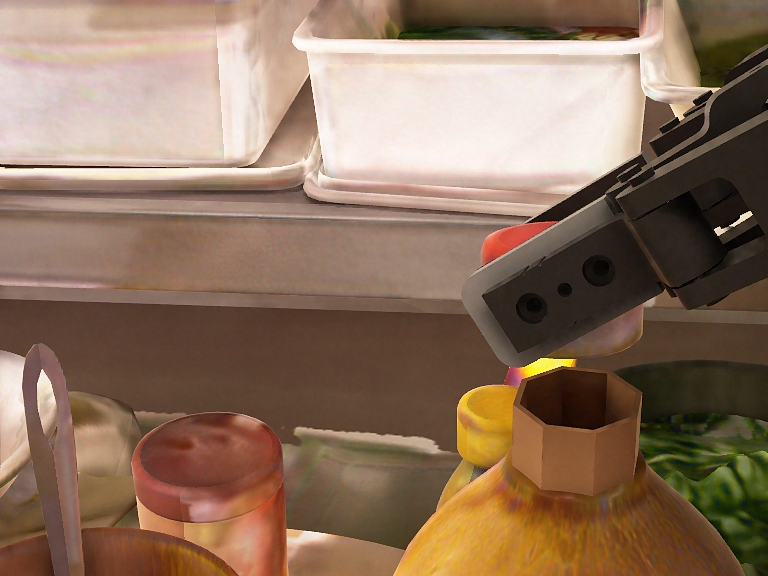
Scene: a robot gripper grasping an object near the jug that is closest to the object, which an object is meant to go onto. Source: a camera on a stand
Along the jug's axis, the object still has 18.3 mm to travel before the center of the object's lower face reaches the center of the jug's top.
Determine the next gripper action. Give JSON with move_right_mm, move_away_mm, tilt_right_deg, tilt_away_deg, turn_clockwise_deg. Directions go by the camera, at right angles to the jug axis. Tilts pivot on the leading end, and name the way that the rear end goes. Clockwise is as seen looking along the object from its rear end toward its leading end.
{"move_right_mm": 4.4, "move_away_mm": 3.0, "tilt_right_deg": 1, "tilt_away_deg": -10, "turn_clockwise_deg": 0}
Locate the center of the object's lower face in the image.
(560, 333)
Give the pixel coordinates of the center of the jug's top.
(578, 397)
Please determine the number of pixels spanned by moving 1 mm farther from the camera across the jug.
2.3
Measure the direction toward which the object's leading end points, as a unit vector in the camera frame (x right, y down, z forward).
[0.02, 0.96, 0.29]
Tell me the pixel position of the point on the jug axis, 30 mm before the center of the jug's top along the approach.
(582, 281)
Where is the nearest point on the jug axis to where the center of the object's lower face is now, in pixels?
(580, 327)
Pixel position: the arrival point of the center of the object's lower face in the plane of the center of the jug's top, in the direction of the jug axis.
(558, 403)
